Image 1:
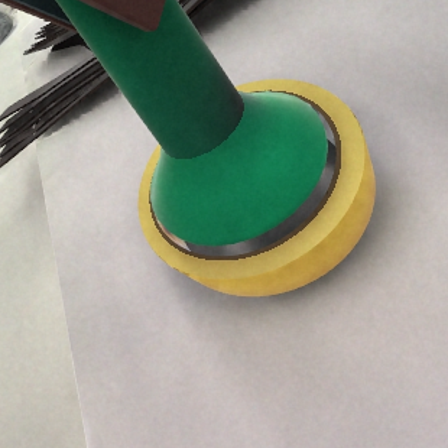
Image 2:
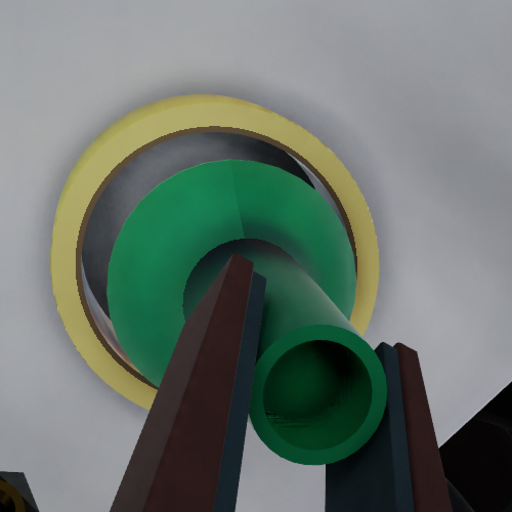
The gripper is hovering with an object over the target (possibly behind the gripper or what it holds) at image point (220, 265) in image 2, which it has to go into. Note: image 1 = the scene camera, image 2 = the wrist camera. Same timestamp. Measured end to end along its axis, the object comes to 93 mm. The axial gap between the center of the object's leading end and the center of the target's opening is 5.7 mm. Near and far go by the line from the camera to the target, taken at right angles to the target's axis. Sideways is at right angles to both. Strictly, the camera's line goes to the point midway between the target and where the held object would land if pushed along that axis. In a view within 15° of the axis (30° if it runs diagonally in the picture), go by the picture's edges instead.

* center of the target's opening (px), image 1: [230, 165]
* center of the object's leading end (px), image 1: [229, 163]
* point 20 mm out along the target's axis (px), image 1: [207, 135]
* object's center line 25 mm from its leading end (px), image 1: [198, 121]
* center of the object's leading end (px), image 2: [232, 283]
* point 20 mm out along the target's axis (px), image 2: [229, 283]
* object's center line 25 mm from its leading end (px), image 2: [246, 304]
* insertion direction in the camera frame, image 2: [-0.11, -0.09, 0.99]
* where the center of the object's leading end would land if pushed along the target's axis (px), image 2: [229, 278]
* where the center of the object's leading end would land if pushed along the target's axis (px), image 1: [235, 171]

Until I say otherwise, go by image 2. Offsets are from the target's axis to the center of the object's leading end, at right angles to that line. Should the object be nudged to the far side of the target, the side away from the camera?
No

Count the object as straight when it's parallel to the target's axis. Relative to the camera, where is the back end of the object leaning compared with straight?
Toward the camera

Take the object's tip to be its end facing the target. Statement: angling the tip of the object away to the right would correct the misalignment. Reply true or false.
true

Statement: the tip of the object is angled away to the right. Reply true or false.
false
